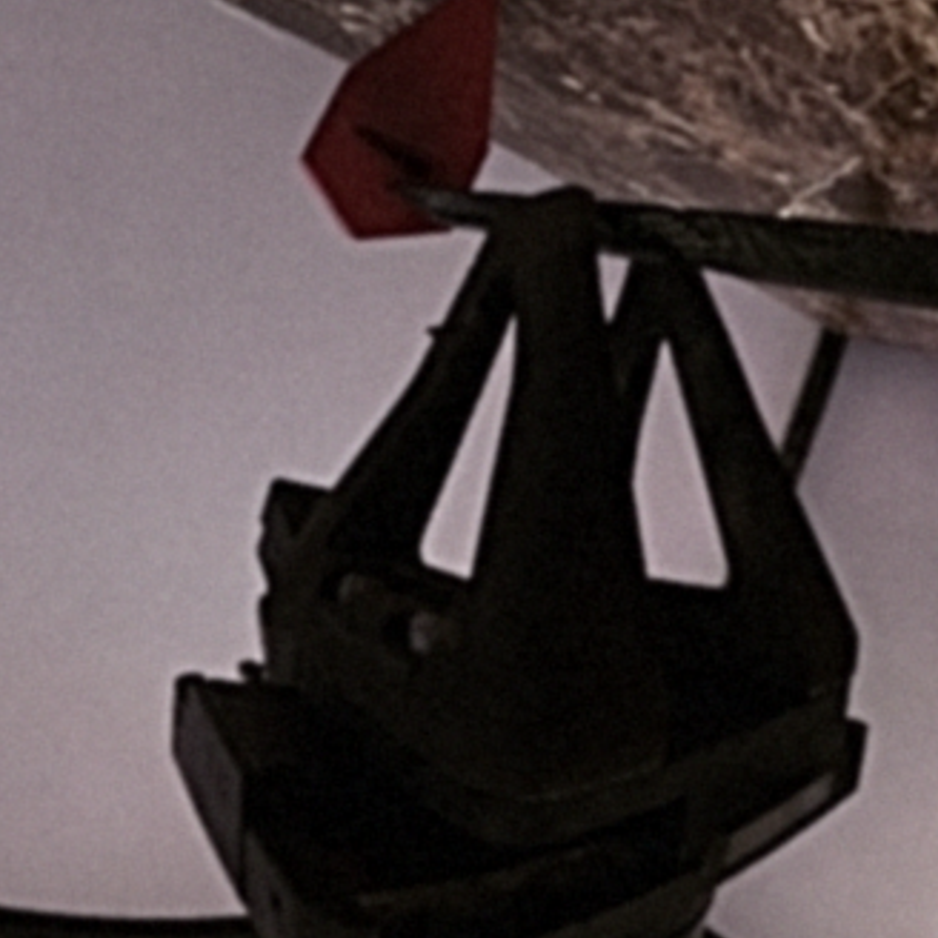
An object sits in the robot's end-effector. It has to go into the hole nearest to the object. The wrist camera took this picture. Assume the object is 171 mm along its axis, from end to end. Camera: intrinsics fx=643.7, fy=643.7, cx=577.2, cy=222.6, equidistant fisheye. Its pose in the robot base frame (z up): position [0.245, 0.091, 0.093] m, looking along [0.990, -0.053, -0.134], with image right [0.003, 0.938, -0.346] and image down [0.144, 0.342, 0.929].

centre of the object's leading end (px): [419, 203]
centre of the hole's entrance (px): [399, 151]
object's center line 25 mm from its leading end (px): [457, 207]
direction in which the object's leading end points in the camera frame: [-0.59, -0.07, 0.80]
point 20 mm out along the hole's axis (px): [414, 146]

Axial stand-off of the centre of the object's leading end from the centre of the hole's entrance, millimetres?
Hard to tell from nearly end-on: roughly 0 to 12 mm. A side view would help.
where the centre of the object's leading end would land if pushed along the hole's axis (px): [417, 203]

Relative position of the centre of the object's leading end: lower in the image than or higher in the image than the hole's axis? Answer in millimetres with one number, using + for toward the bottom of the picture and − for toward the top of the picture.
14.6

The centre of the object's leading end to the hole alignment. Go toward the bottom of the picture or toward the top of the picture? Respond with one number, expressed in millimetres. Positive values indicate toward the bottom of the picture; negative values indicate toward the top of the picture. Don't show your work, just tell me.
-14.6

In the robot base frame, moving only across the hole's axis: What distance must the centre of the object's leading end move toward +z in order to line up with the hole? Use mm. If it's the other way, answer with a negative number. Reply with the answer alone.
-11.4

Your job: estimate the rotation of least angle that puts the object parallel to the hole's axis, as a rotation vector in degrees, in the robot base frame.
[1, 2, 10]

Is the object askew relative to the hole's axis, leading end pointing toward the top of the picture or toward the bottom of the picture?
up

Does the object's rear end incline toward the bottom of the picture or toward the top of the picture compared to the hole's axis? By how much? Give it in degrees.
2° down

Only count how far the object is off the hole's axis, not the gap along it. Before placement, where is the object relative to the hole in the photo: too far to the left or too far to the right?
It's too far to the right.

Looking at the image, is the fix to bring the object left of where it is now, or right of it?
The fix is to bring it left.

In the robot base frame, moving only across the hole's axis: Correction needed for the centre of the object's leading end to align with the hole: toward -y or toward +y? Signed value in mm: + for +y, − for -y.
-9.2

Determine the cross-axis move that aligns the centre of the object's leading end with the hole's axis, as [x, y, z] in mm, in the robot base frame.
[-5.1, -9.2, -11.4]

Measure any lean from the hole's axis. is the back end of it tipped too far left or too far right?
right

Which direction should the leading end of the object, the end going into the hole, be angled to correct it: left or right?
right

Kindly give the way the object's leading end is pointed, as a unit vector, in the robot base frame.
[0.78, -0.62, 0.03]
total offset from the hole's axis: 15.5 mm
